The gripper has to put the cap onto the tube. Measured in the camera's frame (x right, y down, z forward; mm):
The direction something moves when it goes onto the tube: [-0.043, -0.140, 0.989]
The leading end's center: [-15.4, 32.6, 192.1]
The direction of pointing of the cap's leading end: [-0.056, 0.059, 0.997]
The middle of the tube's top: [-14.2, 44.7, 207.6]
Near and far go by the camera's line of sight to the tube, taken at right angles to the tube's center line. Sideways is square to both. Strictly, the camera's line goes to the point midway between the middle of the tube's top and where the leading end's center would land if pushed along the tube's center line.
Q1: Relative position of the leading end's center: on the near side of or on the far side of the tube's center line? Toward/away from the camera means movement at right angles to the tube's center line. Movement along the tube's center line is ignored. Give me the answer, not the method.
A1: near side

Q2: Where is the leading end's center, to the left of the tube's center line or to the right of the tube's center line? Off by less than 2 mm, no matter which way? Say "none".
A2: left

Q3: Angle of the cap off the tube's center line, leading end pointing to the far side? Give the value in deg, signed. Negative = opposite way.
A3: +11
